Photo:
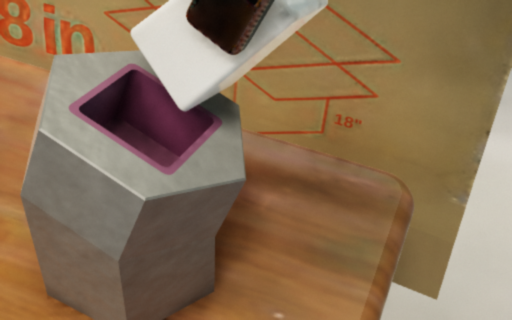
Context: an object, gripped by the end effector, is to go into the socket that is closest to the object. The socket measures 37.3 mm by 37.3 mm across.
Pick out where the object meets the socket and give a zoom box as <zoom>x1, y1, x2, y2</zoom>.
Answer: <zoom>10, 0, 320, 310</zoom>
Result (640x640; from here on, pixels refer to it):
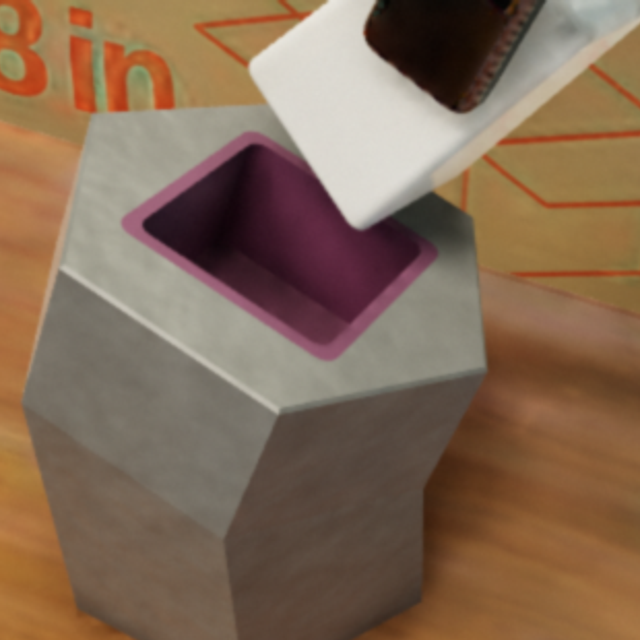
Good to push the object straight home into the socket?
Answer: No. Swing the object's rear end 21.7° left and 9.9° away from the camera, pivoting on its leading end. Roll it 8.2° counterclockwise, as seen from its rear end. Shift the object 3.4 mm left and 25.1 mm towards the camera. Then slide it straight in.
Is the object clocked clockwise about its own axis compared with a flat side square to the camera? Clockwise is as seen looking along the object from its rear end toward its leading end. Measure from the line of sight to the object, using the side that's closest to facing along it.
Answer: Yes
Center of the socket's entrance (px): [287, 238]
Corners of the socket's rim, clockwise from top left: [135, 225], [256, 139], [425, 249], [324, 349]
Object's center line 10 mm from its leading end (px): [390, 96]
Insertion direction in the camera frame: [-0.38, 0.69, 0.61]
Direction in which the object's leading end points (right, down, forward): [-0.67, 0.40, 0.63]
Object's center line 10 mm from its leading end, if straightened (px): [373, 79]
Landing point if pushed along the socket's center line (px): [337, 167]
